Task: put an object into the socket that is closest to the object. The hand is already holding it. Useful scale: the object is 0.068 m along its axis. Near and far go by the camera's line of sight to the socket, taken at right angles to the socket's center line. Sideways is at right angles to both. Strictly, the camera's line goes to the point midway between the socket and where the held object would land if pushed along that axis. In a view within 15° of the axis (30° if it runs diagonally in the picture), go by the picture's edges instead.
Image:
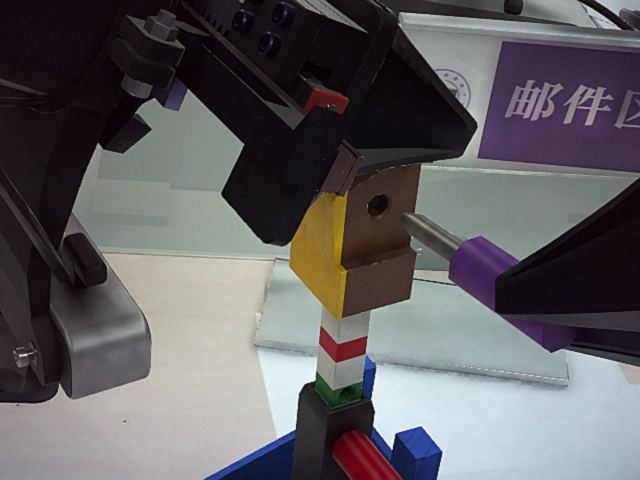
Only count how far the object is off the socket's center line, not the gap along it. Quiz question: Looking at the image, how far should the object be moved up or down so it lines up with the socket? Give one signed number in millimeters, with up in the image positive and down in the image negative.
-3.0 mm
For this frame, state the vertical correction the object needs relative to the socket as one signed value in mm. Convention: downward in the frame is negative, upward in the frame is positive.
-3.0 mm
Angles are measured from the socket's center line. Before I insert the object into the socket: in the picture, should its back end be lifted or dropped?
Dropped
